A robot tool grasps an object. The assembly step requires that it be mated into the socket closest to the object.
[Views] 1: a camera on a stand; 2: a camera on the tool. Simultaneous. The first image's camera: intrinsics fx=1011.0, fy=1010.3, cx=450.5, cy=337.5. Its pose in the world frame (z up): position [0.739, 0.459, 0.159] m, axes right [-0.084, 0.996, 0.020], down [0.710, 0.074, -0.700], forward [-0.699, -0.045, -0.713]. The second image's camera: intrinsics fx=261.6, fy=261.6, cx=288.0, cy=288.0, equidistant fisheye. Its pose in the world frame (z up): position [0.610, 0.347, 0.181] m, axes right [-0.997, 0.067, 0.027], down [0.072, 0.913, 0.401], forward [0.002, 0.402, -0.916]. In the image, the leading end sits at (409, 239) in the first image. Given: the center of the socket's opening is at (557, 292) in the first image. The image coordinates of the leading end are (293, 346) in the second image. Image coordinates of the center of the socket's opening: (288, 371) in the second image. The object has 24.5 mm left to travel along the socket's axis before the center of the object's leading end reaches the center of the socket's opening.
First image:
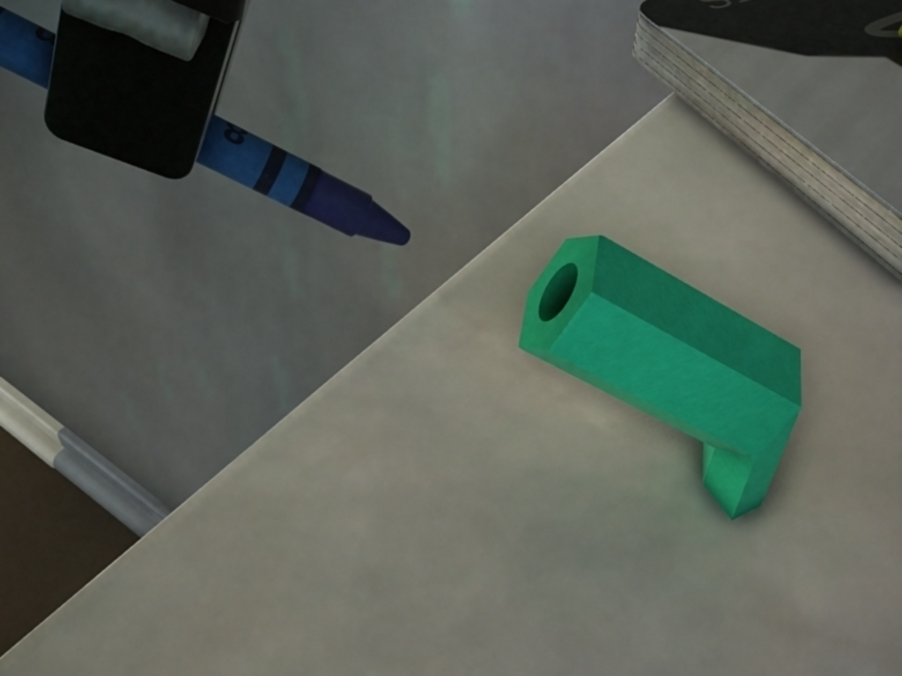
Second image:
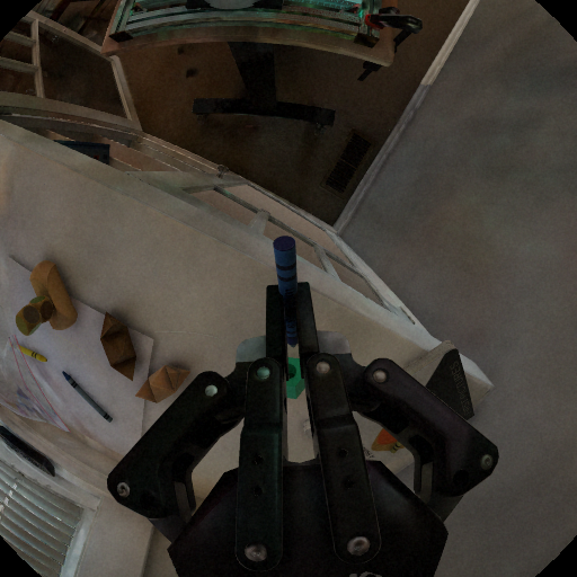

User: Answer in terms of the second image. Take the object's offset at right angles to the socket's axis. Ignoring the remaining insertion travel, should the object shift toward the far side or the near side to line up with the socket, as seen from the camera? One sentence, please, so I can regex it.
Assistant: It should shift toward the near side.

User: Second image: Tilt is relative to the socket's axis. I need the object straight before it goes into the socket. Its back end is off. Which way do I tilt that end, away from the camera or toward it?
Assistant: Toward the camera.

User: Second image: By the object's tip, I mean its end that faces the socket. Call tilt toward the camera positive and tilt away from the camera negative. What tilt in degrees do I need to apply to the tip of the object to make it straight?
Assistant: -2°

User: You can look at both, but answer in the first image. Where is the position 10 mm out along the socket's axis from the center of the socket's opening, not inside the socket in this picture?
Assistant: (508, 265)

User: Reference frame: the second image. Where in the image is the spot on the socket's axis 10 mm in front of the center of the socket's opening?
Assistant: (287, 366)

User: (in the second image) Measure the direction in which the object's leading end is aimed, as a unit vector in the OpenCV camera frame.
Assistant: [0.05, 0.60, 0.80]

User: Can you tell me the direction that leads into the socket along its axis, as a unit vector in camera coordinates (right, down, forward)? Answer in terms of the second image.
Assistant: [0.04, 0.58, 0.82]

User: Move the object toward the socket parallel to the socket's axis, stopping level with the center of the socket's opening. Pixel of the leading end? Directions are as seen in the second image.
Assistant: (294, 359)

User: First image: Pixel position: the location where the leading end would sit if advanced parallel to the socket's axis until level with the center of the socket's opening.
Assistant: (528, 303)
